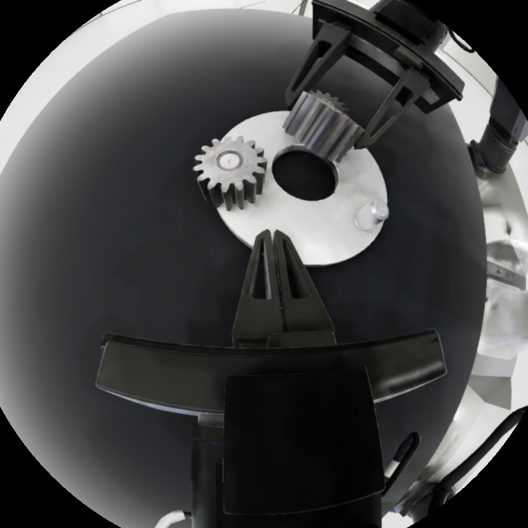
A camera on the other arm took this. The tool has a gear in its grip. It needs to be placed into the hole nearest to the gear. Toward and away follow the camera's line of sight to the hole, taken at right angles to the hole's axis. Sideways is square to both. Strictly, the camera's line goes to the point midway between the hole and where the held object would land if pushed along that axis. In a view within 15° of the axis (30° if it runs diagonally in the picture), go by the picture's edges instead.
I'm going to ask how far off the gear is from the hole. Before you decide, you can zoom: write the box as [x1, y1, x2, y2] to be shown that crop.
[250, 90, 380, 220]
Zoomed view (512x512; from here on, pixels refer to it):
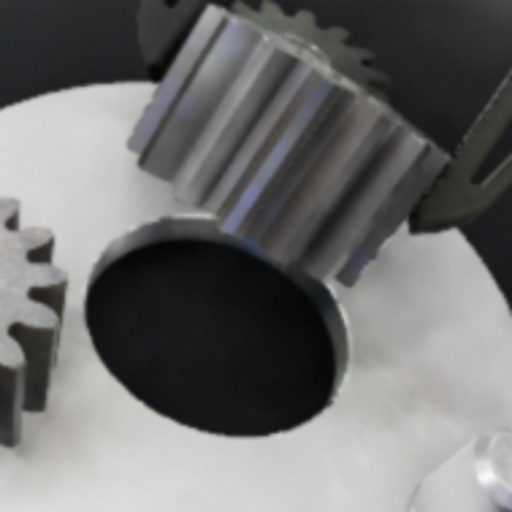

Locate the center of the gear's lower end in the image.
(245, 205)

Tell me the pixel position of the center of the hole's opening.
(222, 316)

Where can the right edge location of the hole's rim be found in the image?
(347, 373)

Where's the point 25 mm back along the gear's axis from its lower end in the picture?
(330, 80)

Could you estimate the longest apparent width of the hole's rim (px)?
274 px

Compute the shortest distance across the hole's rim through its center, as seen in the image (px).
207 px

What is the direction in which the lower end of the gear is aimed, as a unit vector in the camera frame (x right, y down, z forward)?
[-0.41, 0.51, 0.75]

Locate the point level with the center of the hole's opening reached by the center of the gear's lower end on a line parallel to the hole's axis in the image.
(208, 297)

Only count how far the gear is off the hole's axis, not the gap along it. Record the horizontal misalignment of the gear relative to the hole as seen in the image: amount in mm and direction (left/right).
3.6 mm left

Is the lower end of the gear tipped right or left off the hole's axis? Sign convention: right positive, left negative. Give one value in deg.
-10

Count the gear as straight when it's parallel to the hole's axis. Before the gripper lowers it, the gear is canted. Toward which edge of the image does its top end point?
Right

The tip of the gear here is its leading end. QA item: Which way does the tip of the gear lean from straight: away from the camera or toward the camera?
The tip leans 30° toward the camera.

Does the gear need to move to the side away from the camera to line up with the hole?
No

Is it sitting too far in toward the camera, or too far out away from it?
Too far out away from it
